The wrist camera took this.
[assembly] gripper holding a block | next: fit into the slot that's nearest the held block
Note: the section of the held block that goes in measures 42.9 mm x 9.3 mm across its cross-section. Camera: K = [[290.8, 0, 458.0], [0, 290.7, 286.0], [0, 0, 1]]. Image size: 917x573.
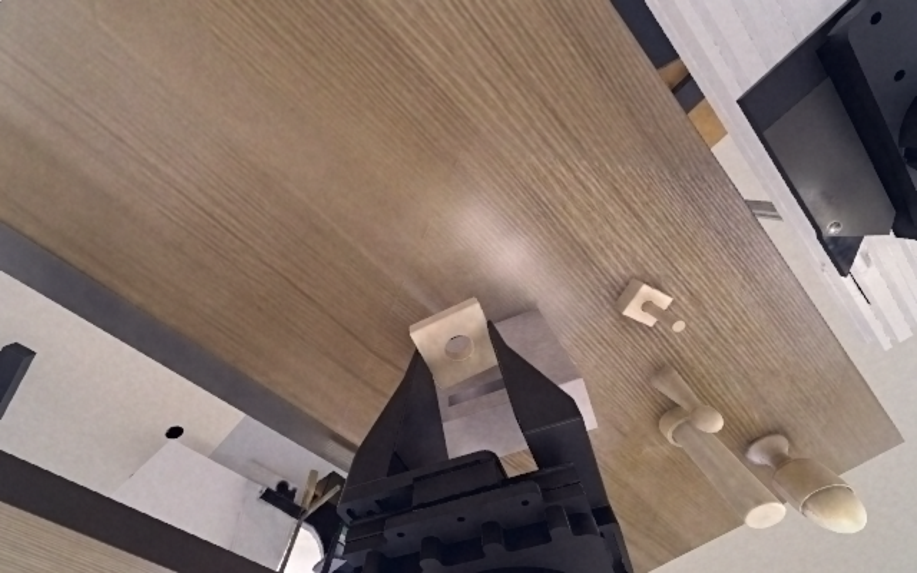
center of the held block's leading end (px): (471, 372)
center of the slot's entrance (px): (479, 391)
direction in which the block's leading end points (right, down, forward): [0.36, 0.84, 0.40]
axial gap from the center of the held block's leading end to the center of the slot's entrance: 0.0142 m
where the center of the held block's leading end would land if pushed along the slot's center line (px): (479, 388)
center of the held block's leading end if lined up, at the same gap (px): (471, 374)

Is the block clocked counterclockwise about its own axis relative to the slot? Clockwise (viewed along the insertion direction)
yes

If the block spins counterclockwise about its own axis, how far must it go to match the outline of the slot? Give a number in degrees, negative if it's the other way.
-10

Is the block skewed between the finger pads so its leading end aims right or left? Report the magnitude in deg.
left, 1 degree

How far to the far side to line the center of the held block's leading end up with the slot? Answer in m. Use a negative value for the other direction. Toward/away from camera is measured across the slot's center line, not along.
-0.0021

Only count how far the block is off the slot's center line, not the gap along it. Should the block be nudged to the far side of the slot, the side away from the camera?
No

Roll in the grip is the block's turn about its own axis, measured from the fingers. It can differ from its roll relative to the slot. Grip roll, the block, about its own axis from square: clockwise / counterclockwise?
counterclockwise

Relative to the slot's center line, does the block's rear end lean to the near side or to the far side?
near side

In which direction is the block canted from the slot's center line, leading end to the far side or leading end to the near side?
far side
